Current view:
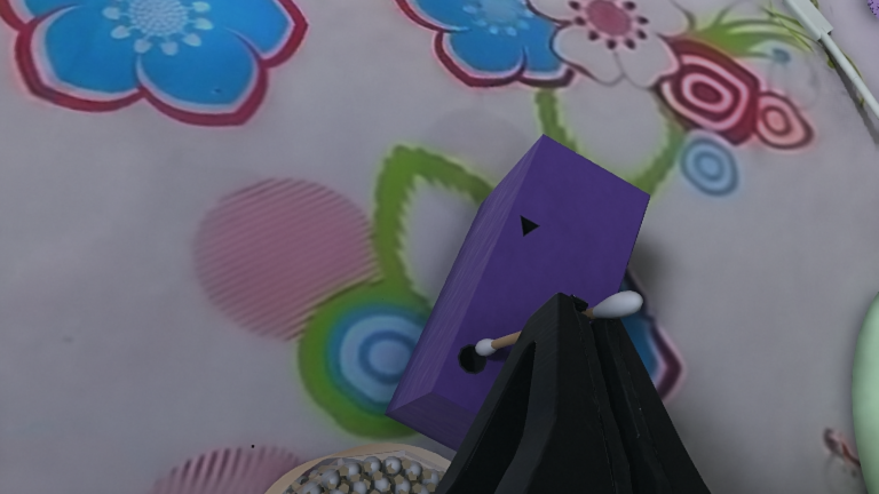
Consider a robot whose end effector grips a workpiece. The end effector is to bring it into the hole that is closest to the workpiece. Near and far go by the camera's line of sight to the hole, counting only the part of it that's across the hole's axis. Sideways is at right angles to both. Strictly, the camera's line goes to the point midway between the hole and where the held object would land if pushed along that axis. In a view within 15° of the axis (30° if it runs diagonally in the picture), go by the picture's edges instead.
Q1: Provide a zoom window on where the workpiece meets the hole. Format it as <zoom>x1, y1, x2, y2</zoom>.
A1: <zoom>440, 280, 560, 400</zoom>
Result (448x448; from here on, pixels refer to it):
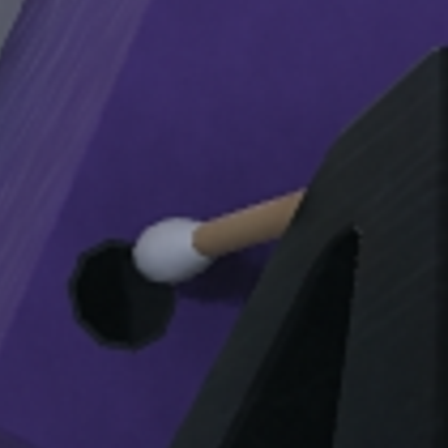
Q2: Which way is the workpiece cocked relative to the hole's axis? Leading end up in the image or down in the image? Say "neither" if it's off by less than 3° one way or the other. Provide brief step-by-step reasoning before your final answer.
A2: Leading end at (150, 258)
20 mm back along its center line: (276, 219)
If it were straight, that would be at (265, 193)
The difference has a component of 28.1 px down in the image
At about 17.08 px/mm, that's 28.1 / 17.08 = 1.6 mm
Its back end leans asin(1.6 / 20) = 5° that way, so its leading end points up in the image
=> Up
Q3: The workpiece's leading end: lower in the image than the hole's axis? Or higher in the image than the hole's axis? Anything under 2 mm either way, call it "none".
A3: none
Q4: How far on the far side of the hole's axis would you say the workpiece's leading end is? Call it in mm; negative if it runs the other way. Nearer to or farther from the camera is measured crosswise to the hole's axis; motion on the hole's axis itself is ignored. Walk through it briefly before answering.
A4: Leading end at (150, 258), hole at (122, 294)
Gap along the axis ≈ 2.3 mm
Pushed straight in, it lands at (138, 264)
Its miss has a component of 28.7 px farther from the camera
Scale that way ≈ 13.77 px/mm
Offset = 28.7 / 13.77 = 2.1 mm
=> 2.1
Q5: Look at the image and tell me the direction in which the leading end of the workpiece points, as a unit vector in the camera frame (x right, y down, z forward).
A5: [-0.32, 0.25, 0.91]
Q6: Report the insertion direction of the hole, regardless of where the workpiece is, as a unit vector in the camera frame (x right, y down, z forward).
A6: [-0.29, 0.33, 0.90]
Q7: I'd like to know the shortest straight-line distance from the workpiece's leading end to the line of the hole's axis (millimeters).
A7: 2.4 mm
